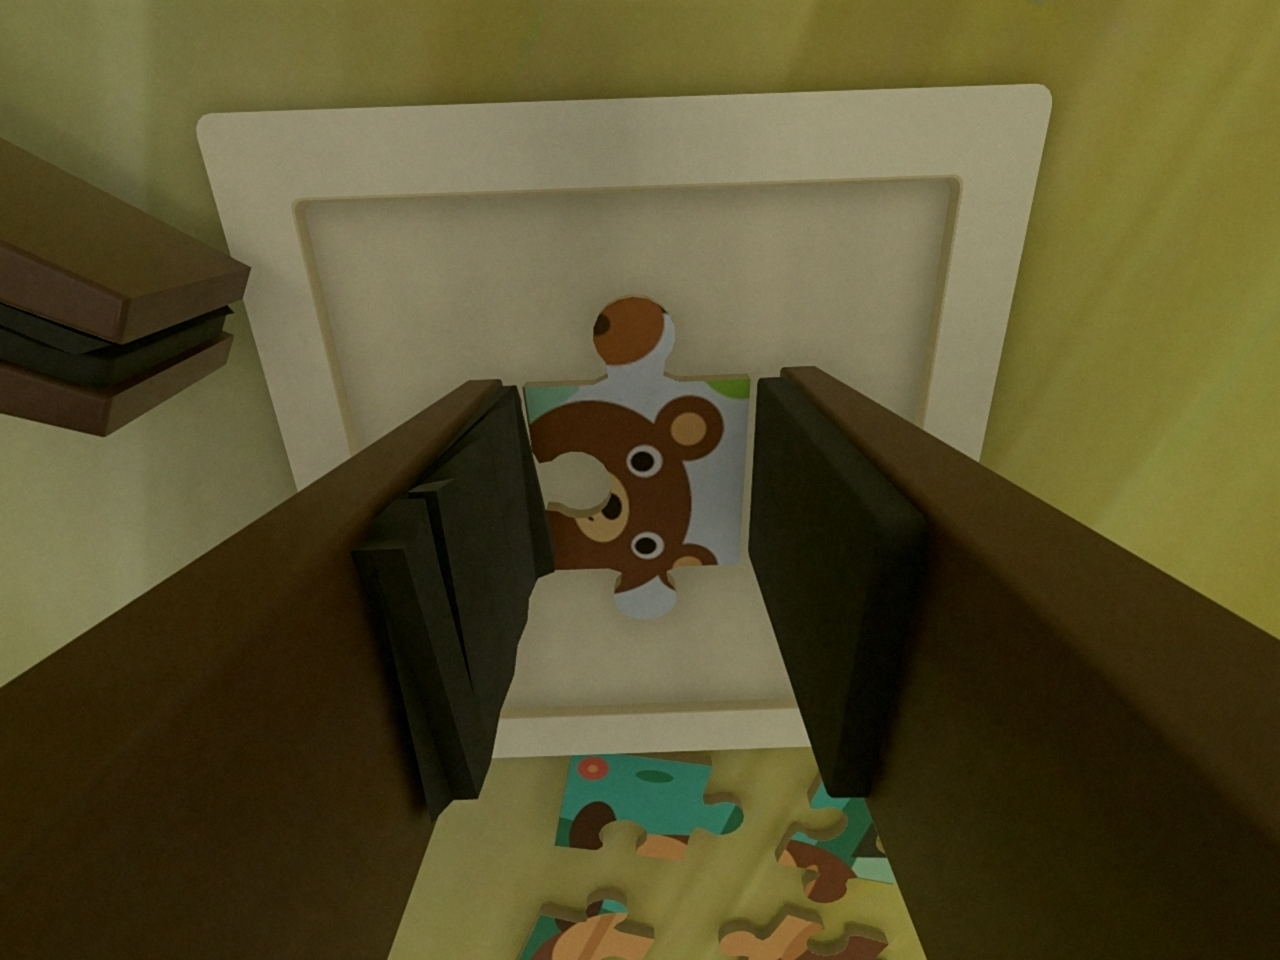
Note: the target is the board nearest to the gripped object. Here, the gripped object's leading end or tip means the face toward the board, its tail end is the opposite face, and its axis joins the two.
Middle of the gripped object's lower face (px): (640, 475)
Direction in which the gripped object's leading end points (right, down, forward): [0.00, -0.46, 0.89]
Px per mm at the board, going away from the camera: 5.6
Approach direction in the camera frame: [-0.02, -0.35, 0.94]
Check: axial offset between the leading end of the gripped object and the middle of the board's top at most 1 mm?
No
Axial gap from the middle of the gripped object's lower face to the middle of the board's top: 0.009 m
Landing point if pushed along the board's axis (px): (639, 457)
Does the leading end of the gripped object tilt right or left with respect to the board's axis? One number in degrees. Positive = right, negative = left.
+1
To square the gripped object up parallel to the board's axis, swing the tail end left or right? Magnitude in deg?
Right, 1°
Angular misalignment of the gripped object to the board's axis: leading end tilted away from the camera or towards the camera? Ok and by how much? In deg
Towards, 7°
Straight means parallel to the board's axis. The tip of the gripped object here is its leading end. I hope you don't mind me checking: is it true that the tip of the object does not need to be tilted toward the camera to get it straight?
Yes
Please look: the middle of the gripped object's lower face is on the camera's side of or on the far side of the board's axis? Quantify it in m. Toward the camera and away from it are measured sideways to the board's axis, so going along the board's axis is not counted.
Camera's side, 0.006 m
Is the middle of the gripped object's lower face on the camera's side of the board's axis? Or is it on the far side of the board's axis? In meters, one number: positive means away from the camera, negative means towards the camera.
-0.006
